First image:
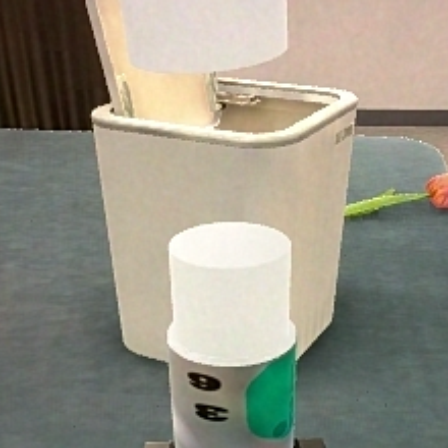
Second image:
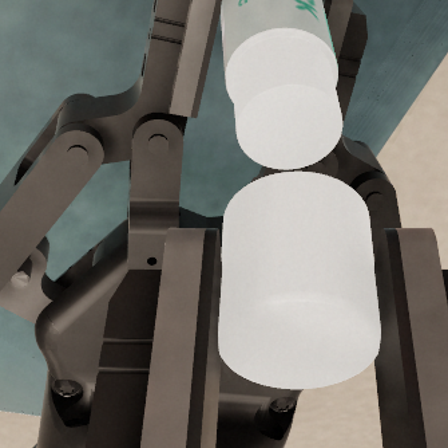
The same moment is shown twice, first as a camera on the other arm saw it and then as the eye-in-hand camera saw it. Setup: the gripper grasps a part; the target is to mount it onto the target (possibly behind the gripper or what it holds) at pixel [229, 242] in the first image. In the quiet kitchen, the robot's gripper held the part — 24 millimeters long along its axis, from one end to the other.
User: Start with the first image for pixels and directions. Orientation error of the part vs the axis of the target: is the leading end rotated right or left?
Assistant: right
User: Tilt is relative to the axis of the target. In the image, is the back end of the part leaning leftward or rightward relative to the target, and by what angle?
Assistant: Leftward, 4°
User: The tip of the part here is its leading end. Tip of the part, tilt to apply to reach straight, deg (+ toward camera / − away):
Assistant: 3°
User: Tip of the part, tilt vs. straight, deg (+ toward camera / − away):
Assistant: -3°
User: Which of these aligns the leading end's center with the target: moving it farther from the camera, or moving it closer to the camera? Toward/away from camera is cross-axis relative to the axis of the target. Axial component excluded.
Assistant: closer
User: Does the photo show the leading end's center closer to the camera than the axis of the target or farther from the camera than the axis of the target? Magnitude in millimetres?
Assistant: 3.1 mm farther
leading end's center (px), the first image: (208, 52)
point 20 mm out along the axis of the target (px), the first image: (227, 116)
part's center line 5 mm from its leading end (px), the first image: (204, 15)
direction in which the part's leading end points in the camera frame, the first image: [0.07, 0.79, 0.61]
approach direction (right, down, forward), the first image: [0.00, 0.83, 0.56]
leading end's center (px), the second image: (296, 223)
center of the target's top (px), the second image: (289, 130)
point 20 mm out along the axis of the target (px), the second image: (301, 203)
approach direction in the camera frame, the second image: [-0.10, -0.72, 0.69]
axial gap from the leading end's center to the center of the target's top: 28.3 mm
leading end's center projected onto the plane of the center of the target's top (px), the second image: (280, 114)
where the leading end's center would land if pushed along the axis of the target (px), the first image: (213, 235)
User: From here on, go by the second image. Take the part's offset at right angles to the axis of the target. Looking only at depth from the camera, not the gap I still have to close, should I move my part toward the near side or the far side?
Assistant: Toward the far side.
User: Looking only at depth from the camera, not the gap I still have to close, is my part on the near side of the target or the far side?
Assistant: It's on the near side.
